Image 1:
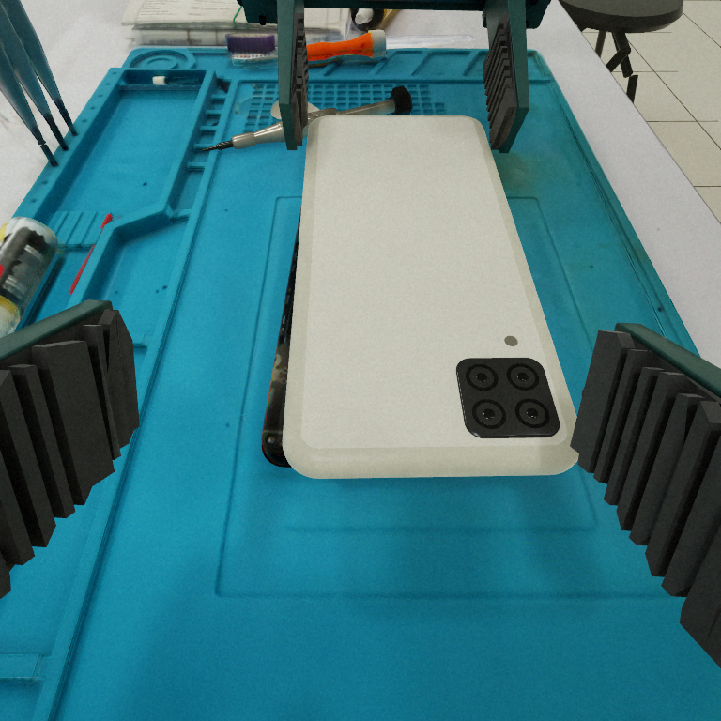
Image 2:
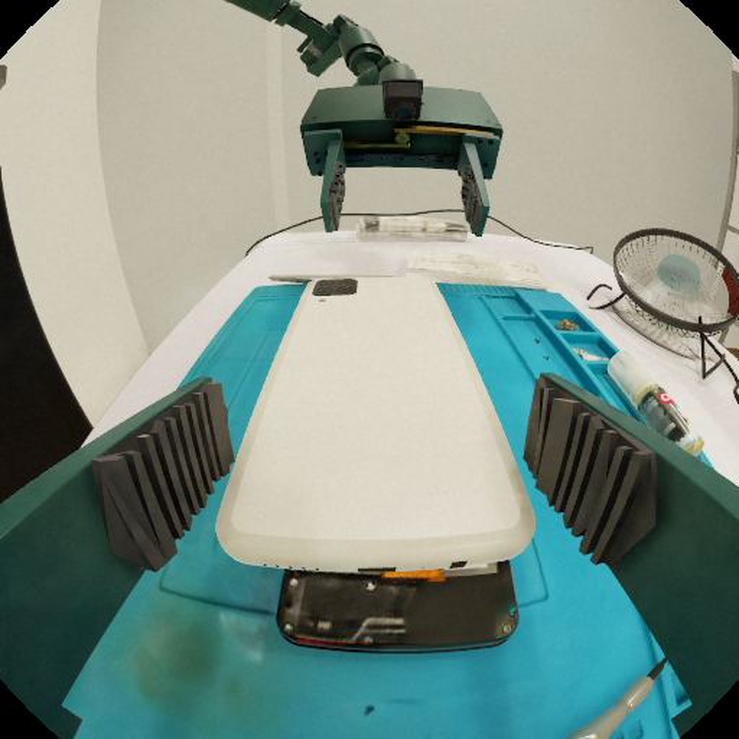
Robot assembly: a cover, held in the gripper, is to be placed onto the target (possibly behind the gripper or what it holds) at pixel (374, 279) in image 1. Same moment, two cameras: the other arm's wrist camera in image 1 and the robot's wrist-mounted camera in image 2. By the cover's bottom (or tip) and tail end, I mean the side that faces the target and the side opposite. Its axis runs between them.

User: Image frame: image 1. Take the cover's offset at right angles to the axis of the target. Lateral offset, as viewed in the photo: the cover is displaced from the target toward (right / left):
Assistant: Right

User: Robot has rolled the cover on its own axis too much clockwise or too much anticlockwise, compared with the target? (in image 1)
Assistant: anticlockwise

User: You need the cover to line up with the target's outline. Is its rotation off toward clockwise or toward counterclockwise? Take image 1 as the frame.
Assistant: It's off toward counterclockwise.

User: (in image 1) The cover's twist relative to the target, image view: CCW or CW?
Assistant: CCW

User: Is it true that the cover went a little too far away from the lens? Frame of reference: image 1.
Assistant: No
